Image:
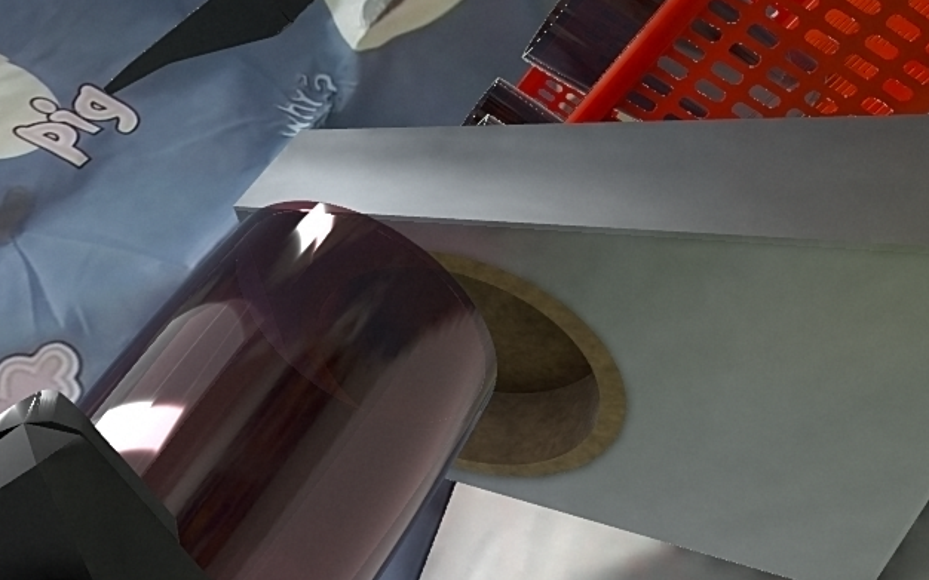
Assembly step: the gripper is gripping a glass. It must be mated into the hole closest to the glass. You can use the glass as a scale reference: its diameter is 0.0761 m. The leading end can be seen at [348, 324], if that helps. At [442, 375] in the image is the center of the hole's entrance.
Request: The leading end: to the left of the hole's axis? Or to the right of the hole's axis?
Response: left

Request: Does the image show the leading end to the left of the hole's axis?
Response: yes

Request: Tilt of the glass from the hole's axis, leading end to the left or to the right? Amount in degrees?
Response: right, 5°

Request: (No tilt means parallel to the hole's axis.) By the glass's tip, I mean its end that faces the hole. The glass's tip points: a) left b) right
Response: b

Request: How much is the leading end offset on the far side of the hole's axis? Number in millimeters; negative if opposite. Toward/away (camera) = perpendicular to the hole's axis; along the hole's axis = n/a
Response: -17.8

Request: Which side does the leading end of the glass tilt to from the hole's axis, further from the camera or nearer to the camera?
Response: nearer

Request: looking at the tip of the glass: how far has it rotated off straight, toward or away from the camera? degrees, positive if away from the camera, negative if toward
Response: -2°

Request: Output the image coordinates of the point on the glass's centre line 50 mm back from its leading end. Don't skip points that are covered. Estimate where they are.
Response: [235, 472]

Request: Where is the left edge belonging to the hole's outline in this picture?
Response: [319, 313]

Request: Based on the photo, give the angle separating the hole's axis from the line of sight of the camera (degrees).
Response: 52°

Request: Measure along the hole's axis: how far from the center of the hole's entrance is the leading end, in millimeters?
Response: 13.2 mm

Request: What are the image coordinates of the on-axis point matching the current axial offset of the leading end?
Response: [427, 410]

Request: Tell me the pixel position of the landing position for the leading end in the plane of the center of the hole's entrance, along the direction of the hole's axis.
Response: [368, 292]
